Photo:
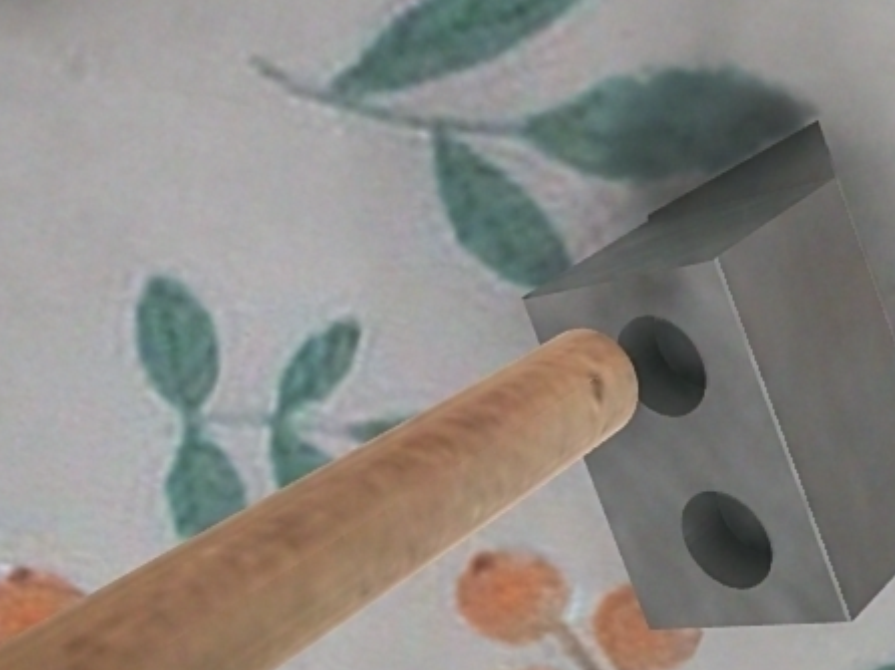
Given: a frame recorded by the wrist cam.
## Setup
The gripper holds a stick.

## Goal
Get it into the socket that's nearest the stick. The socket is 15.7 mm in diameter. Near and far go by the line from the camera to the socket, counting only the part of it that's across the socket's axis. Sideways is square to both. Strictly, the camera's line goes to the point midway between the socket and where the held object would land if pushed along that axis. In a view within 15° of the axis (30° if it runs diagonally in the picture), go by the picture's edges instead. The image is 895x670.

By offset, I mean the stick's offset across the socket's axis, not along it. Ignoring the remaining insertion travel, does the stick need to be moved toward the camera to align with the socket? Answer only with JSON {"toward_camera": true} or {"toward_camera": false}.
{"toward_camera": false}
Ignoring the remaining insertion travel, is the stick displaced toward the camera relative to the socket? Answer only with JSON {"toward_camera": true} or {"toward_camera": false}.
{"toward_camera": true}
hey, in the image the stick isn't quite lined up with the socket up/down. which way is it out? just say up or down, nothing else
up
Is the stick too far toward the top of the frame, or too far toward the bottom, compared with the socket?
Too far toward the top
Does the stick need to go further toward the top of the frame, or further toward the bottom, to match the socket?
Further toward the bottom
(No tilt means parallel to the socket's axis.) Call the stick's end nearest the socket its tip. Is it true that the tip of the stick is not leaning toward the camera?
Yes
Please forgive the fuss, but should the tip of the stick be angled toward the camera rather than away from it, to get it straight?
Yes
